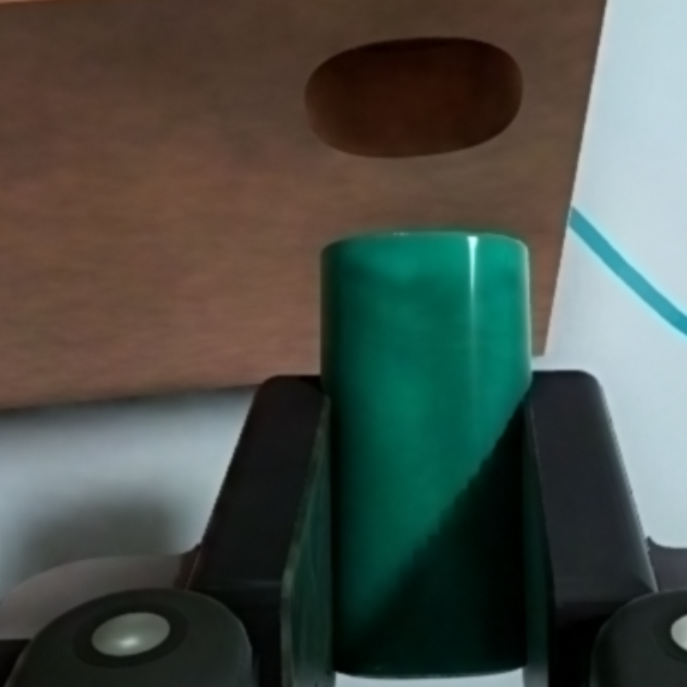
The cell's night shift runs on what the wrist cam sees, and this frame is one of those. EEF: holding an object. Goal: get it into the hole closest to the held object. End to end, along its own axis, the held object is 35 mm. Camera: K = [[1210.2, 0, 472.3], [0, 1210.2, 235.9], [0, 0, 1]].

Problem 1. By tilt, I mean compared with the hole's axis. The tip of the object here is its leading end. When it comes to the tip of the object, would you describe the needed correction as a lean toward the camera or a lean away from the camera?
Away

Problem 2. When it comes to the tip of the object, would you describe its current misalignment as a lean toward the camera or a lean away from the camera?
Toward

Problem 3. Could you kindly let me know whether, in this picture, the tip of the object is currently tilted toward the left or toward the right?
The tip is tilted toward the right.

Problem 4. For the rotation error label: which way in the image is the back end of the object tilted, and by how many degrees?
Left, 5°

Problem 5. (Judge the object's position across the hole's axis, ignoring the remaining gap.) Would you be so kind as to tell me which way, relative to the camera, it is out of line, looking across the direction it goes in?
Away from the camera

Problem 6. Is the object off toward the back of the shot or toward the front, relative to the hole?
Toward the back
